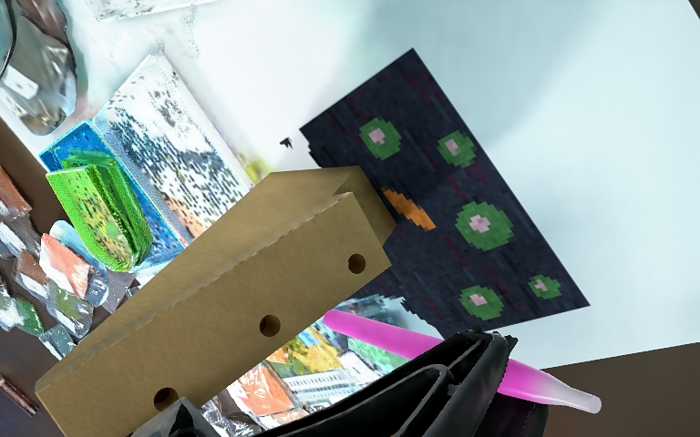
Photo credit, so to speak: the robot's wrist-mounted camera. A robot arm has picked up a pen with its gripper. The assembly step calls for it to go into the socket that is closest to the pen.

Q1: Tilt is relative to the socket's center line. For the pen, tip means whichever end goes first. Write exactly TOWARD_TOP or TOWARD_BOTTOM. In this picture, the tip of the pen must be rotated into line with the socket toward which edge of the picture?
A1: TOWARD_BOTTOM
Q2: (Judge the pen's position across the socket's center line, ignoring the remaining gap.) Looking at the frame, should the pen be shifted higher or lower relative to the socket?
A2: Lower
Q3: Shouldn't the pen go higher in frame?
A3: No
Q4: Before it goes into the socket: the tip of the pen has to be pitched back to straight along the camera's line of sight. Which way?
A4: Toward the lens
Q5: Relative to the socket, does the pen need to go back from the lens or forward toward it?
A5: Forward toward the lens, 10.2 mm.
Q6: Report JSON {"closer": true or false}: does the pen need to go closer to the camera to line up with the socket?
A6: {"closer": true}
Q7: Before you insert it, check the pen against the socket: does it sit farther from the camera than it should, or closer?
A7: Farther
